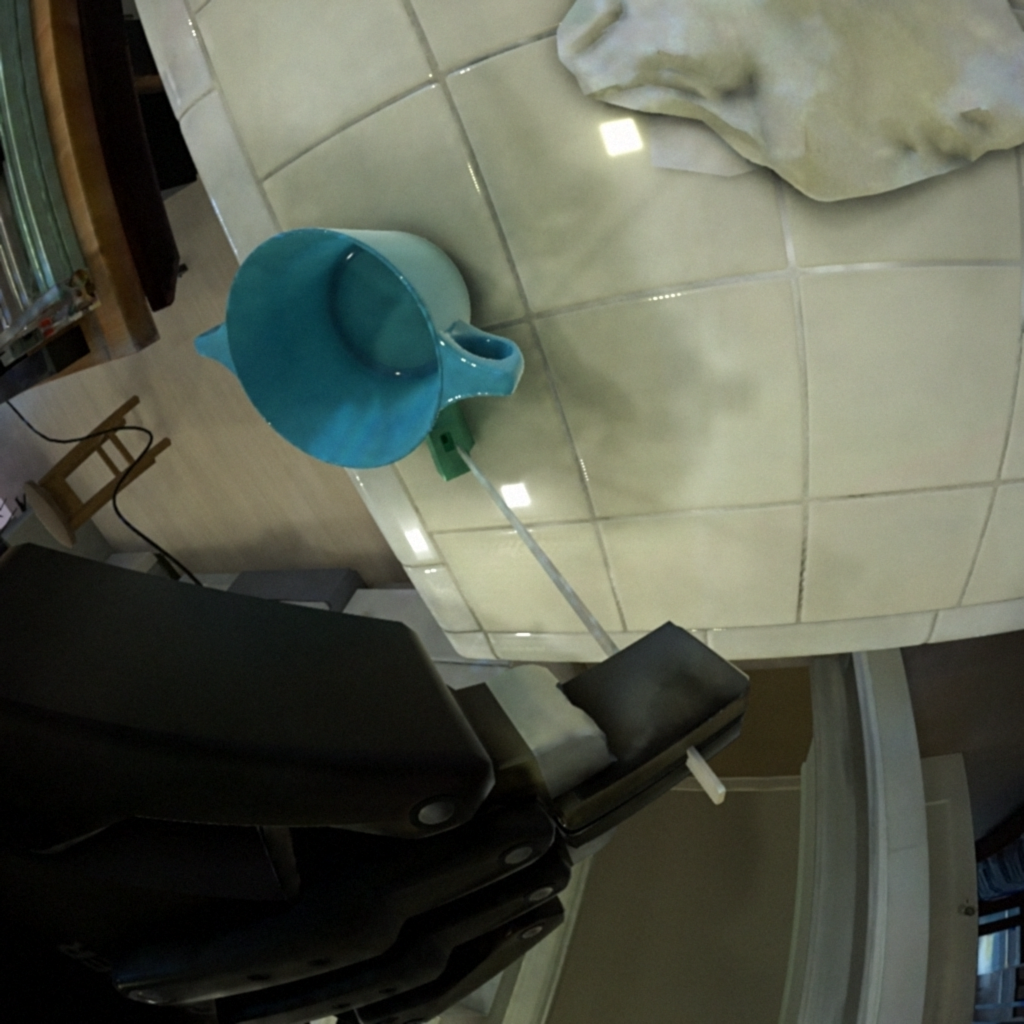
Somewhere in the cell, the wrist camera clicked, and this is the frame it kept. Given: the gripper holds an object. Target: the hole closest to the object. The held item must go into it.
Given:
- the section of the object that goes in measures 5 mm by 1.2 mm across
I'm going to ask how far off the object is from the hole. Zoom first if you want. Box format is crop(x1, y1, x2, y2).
crop(420, 400, 520, 500)
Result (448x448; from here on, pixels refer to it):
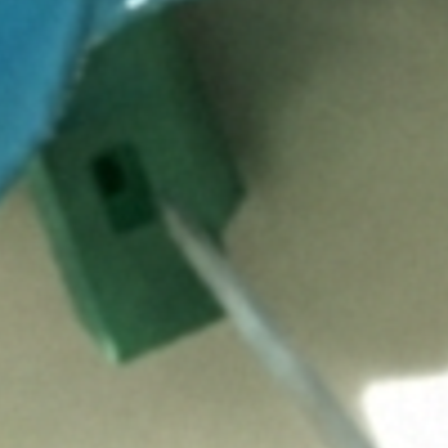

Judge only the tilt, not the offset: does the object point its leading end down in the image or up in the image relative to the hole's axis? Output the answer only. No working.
Up

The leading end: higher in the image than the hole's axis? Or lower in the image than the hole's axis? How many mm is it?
Lower, 1.2 mm

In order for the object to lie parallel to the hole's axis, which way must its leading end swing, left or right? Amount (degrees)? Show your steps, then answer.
Leading end at (169, 211)
50 mm back along its center line: (306, 394)
If it were straight, that would be at (354, 364)
The difference has a component of 47.6 px left
At about 12.36 px/mm, that's 47.6 / 12.36 = 3.9 mm
Its tail end leans asin(3.9 / 50) = 4° that way, so its leading end points right
Final answer: Left, 4 degrees

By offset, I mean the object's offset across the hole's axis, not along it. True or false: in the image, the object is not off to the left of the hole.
True

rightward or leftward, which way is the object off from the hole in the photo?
rightward
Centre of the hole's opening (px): (124, 188)
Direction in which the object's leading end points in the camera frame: [-0.30, -0.39, 0.87]
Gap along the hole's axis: 6.2 mm
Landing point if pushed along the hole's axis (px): (152, 196)
